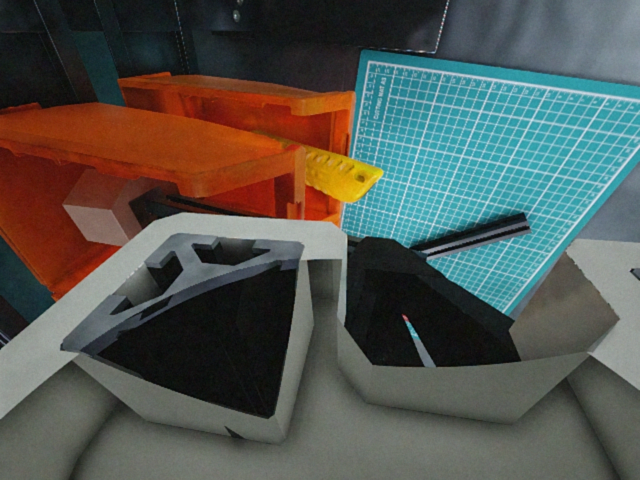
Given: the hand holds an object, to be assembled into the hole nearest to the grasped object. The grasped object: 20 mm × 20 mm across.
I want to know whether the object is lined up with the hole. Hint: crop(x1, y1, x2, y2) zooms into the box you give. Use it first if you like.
crop(110, 160, 210, 260)
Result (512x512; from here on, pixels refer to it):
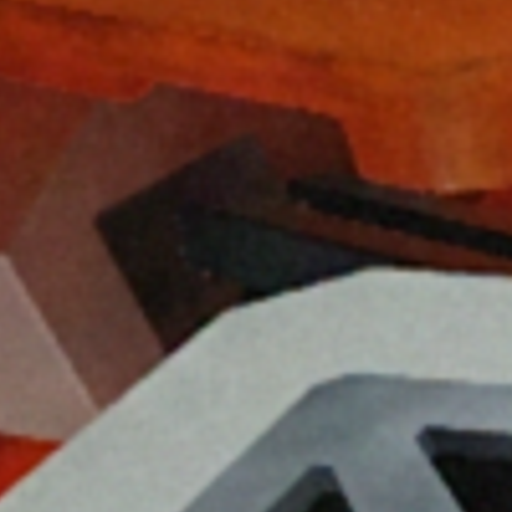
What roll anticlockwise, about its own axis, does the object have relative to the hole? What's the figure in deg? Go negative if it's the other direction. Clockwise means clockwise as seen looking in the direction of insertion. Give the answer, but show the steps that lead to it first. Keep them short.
Across its leading end, its midline runs from (263, 185) to (283, 359)
Matched to the hole, that would run from (240, 193) to (304, 349)
So it's rolled about 16° clockwise
So: -16
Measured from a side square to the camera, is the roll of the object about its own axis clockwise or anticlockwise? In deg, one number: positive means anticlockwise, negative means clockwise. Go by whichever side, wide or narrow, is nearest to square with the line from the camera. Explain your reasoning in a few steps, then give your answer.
Across its leading end, its midline runs from (263, 185) to (283, 359)
Square to the camera, that would run from (300, 187) to (246, 361)
So it's rolled about 27° anticlockwise
So: 27
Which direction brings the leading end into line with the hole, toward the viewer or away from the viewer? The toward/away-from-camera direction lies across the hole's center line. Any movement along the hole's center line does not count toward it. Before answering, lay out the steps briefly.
Leading end at (273, 274), hole at (220, 259)
Gap along the axis ≈ 3.4 mm
Pushed straight in, it lands at (250, 271)
Its miss has a component of 30.4 px away from the viewer
Scale that way ≈ 8.12 px/mm
Offset = 30.4 / 8.12 = 3.7 mm
So: toward
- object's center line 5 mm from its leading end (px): (307, 283)
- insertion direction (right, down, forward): [-0.94, -0.11, 0.32]
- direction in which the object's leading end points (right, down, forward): [-0.92, -0.23, 0.33]
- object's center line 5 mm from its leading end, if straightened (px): (308, 277)
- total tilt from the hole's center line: 7°
